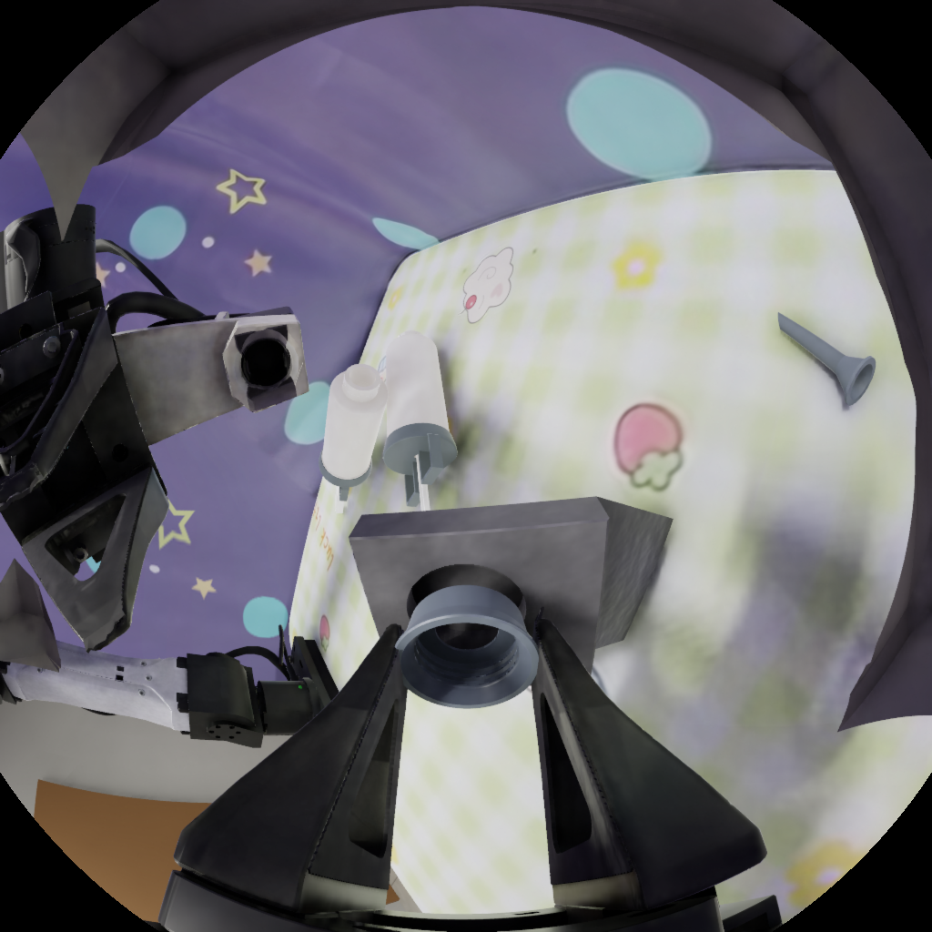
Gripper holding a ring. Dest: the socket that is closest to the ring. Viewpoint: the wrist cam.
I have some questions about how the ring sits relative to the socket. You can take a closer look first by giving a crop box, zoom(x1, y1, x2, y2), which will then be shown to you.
zoom(320, 500, 570, 750)
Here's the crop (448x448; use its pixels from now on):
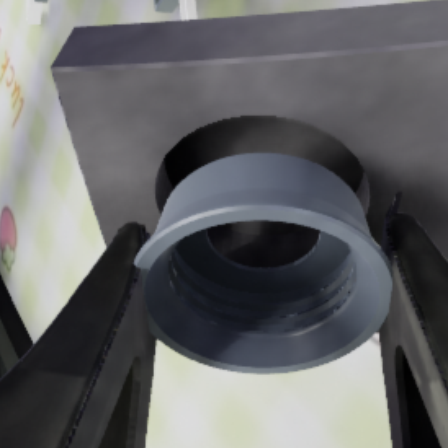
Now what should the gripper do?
It's lined up and straight, so push it straight in.
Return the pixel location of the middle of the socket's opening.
[261, 201]
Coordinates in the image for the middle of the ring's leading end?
[263, 228]
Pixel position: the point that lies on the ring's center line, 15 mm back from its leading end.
[261, 301]
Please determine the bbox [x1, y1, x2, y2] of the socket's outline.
[155, 115, 369, 271]
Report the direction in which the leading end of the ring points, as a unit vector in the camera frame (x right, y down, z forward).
[0.02, -0.33, 0.94]
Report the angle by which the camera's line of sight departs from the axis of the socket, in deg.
42.5 degrees
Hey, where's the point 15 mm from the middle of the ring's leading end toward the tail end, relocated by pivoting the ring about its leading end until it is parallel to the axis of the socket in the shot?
[258, 303]
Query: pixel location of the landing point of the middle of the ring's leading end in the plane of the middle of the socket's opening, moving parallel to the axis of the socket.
[264, 201]
